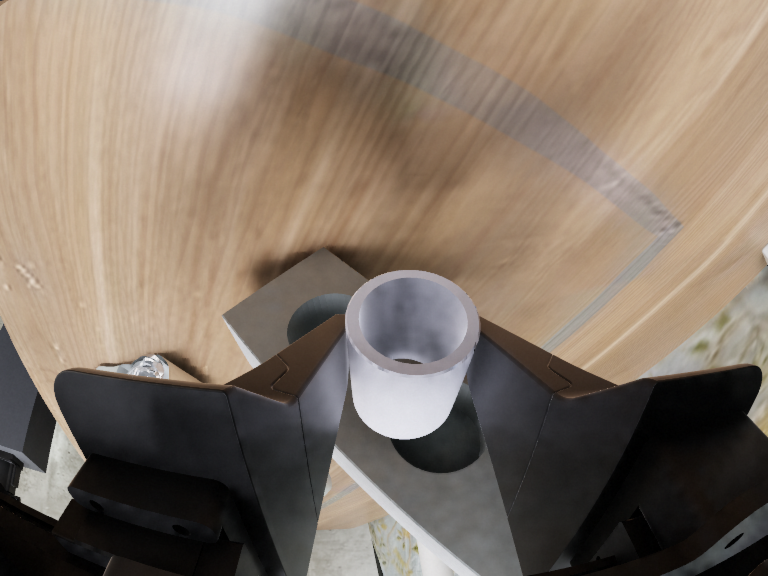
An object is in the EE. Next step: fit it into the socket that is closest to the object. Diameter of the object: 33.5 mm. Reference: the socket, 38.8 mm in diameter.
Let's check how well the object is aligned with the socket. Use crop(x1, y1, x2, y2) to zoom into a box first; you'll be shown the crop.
crop(260, 200, 520, 460)
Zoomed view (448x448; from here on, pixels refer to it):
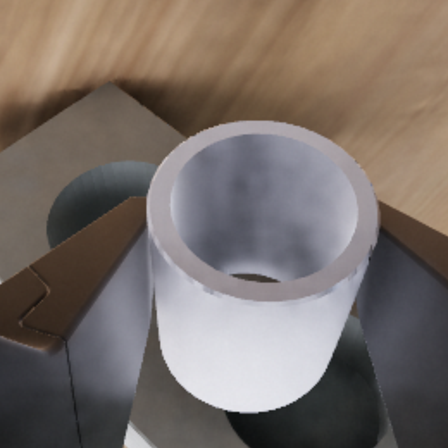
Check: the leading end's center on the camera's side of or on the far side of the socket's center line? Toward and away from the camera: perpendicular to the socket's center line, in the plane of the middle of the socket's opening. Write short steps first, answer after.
Leading end at x=247, y=331, socket at x=311, y=384
Gap along the axis ≈ 18.9 mm
Pushed straight in, it lands at x=246, y=369
Its miss has a component of 6.9 px away from the camera
Scale that way ≈ 4.24 px/mm
Offset = 6.9 / 4.24 = 1.6 mm
Answer: Far side
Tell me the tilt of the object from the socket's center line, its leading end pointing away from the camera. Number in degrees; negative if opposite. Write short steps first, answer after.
If it were straight, the object would be seen about 26° from end-on
It's seen about 27° from end-on
Its back end leans 27 - 26 = 1° away from the camera, so its leading end points towards the camera
Answer: -1
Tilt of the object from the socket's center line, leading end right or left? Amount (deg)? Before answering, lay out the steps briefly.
Leading end at x=247, y=331
30 mm back along its center line: x=259, y=244
If it were straight, that would be at x=248, y=246
The difference has a component of 10.1 px right
At about 6.47 px/mm, that's 10.1 / 6.47 = 1.6 mm
Its back end leans asin(1.6 / 30) = 3° that way, so its leading end points left
Answer: Left, 3°
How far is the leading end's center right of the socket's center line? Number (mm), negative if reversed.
-14.3
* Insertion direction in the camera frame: [0.03, 0.66, 0.75]
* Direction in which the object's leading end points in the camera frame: [-0.02, 0.67, 0.74]
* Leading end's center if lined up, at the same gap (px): x=320, y=348
